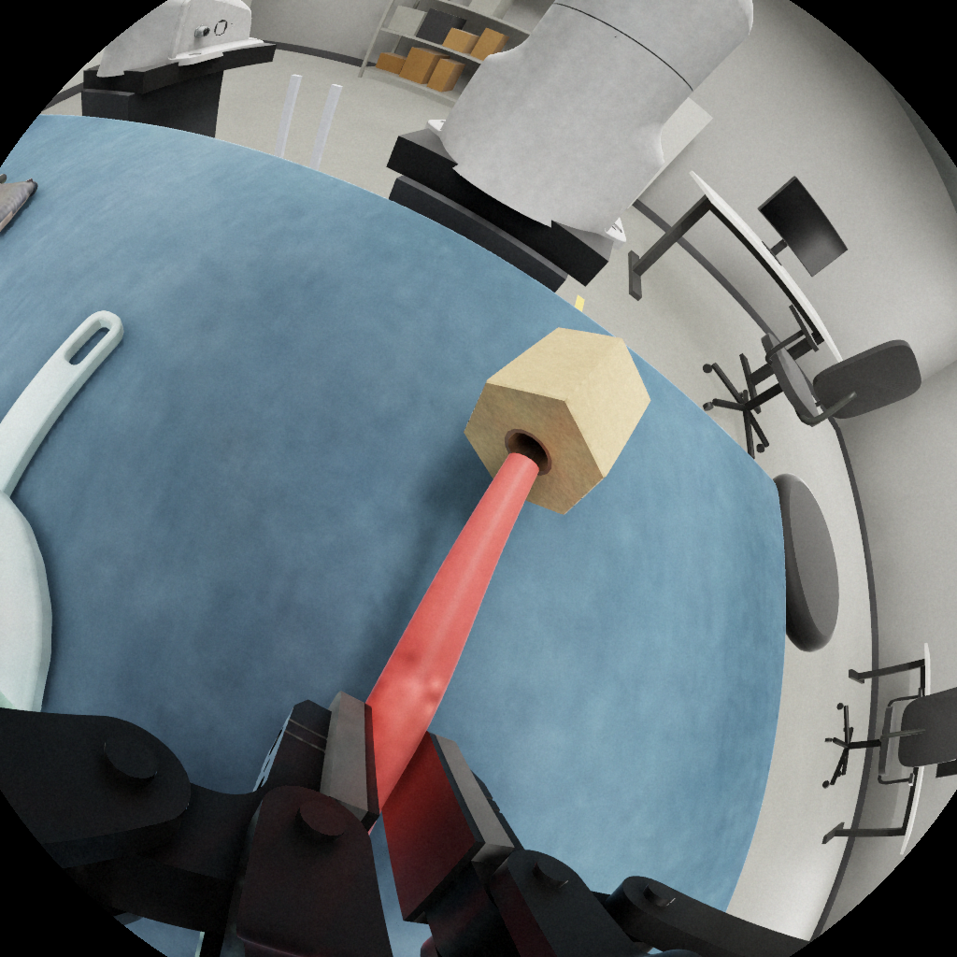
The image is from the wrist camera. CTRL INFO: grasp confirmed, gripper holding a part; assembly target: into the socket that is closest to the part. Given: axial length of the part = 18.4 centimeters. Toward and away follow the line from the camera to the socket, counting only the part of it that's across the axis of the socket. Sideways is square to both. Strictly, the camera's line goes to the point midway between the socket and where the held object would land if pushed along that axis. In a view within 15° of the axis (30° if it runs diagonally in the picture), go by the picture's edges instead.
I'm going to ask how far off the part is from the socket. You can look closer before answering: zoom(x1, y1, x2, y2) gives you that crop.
zoom(400, 400, 660, 660)
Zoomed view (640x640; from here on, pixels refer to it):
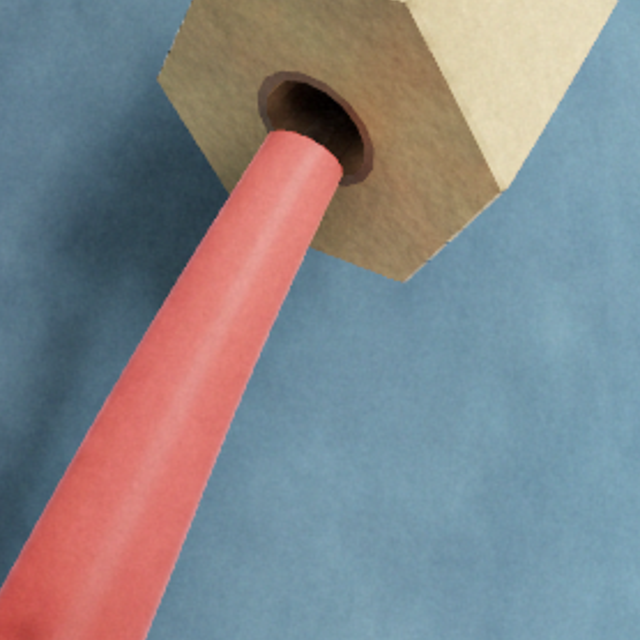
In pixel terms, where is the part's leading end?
[303, 155]
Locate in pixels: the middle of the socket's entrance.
[314, 129]
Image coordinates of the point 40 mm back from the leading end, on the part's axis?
[95, 544]
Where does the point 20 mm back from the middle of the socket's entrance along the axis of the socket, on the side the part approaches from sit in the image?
[194, 262]
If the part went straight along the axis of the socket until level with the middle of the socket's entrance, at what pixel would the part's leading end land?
[320, 136]
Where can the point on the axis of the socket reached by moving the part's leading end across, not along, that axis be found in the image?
[297, 148]
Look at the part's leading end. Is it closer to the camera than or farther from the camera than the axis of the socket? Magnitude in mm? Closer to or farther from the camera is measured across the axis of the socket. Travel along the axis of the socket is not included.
Farther, 0.2 mm
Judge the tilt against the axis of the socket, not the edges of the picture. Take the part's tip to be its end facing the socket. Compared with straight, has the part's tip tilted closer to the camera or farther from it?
Closer to the camera.
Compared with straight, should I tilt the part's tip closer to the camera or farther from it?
Farther from the camera.
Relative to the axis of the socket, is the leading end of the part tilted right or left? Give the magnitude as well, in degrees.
Left, 13 deg
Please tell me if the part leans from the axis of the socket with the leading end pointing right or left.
Left
